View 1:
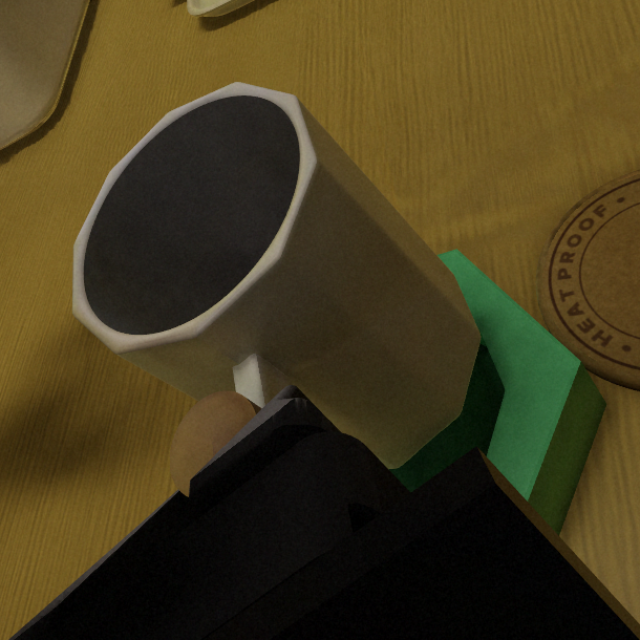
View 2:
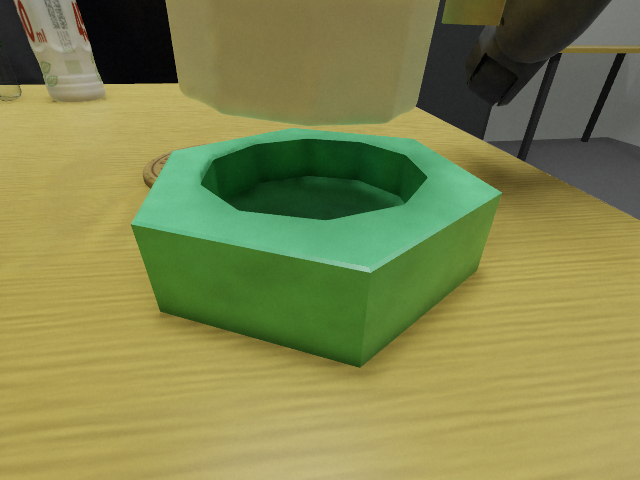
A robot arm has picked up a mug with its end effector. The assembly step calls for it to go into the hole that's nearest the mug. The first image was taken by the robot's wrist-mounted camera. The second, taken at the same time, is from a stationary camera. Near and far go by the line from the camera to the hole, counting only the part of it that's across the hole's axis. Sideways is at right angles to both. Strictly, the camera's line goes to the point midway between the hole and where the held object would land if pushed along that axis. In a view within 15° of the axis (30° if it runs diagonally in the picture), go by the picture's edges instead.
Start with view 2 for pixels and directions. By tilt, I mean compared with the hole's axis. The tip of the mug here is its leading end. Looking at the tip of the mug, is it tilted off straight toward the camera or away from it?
Away
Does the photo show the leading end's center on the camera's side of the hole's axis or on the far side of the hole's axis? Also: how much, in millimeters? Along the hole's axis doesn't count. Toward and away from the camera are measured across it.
Far side, 5 mm
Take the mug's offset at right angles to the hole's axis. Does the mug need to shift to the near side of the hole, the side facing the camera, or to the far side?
near
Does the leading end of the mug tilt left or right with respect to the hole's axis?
Left
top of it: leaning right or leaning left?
right
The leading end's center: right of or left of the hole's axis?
Left
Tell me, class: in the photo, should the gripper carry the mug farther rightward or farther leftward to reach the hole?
It should carry it farther rightward.
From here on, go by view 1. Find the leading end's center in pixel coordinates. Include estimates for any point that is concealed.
(367, 359)
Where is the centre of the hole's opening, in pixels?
(384, 402)
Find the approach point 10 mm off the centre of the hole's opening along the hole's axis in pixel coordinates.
(373, 391)
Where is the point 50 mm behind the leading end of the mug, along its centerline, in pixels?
(290, 297)
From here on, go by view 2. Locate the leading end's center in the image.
(301, 99)
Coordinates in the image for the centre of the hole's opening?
(314, 168)
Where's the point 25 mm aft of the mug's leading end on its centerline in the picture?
(304, 19)
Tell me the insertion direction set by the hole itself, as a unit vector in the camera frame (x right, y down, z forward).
[-0.01, 0.85, 0.53]
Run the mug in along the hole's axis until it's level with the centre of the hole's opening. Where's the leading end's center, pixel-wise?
(302, 164)
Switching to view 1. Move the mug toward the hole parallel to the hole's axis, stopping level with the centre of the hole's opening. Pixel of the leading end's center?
(397, 389)
